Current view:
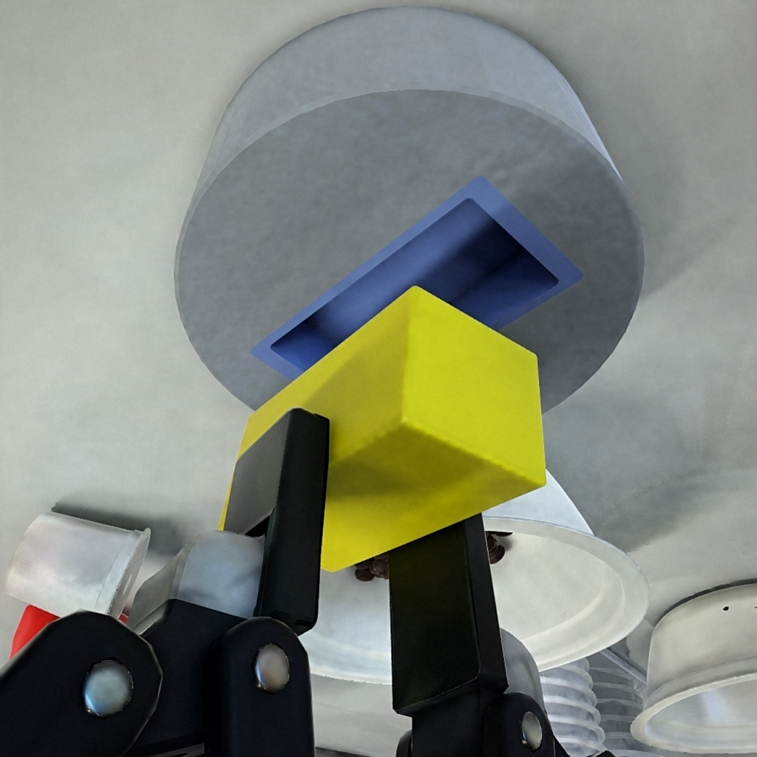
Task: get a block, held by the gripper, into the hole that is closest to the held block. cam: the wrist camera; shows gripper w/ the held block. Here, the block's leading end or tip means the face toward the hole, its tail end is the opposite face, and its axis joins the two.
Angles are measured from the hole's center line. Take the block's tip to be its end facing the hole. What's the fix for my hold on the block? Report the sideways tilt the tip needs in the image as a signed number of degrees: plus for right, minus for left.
-6°
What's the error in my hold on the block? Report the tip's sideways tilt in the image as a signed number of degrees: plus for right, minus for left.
6°
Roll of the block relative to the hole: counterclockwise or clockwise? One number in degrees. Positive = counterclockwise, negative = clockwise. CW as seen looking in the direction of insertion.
9
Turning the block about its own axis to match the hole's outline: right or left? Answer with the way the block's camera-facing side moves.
Right
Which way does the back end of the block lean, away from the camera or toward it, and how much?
Away from the camera, 5 degrees.
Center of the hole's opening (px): (407,316)
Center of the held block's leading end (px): (378,388)
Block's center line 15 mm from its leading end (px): (370,449)
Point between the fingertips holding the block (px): (361,471)
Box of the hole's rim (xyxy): [267, 190, 559, 408]
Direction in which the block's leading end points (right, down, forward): [0.10, -0.79, 0.61]
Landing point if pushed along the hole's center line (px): (377,317)
